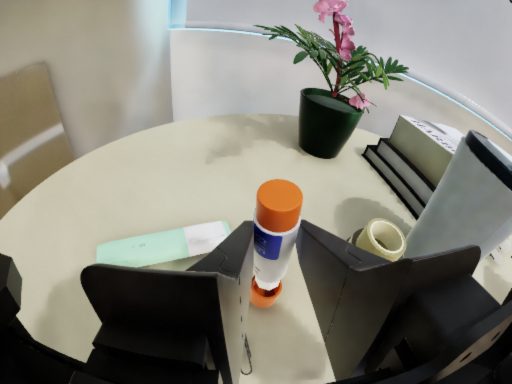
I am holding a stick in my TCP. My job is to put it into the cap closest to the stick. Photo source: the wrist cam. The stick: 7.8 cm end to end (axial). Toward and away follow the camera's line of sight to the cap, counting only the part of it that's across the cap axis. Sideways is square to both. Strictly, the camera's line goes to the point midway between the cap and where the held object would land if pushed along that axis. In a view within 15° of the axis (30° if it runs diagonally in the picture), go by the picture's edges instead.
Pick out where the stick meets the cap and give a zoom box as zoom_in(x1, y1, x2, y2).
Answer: zoom_in(220, 220, 330, 330)
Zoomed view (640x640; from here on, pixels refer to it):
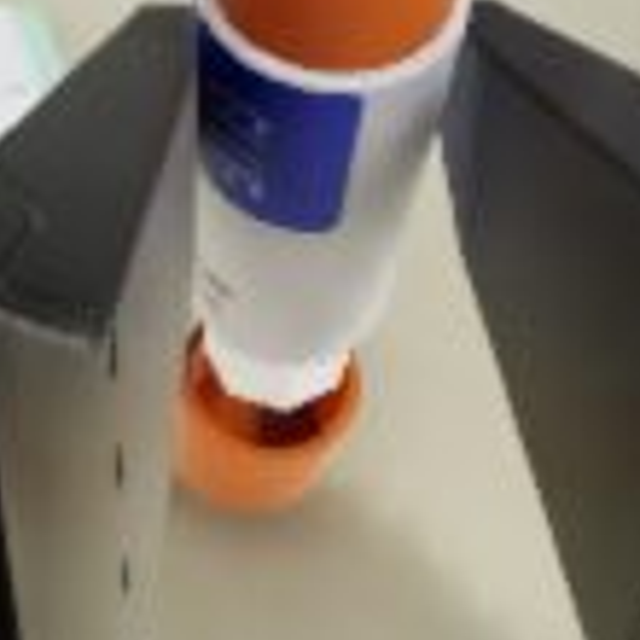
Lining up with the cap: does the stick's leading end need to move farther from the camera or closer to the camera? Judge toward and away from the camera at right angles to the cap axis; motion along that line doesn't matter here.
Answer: closer
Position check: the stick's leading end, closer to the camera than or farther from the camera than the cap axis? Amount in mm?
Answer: 2 mm farther
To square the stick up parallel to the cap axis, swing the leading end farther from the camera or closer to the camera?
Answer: closer
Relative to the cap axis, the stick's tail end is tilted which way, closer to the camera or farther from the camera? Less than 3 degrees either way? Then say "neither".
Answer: closer
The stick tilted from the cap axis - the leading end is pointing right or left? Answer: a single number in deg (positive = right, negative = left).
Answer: 5
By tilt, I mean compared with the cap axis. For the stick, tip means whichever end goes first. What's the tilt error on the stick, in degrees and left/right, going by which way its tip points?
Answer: 5° right
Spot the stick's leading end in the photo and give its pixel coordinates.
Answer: (278, 341)
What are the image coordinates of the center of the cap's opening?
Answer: (270, 377)
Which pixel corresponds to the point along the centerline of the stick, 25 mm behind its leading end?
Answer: (295, 236)
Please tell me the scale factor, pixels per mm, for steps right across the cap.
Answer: 8.7
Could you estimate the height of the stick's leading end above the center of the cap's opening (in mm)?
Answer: 6
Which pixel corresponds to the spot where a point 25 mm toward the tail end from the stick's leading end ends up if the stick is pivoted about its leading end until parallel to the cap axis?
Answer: (322, 229)
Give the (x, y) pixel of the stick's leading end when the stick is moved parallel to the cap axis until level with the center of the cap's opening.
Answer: (270, 362)
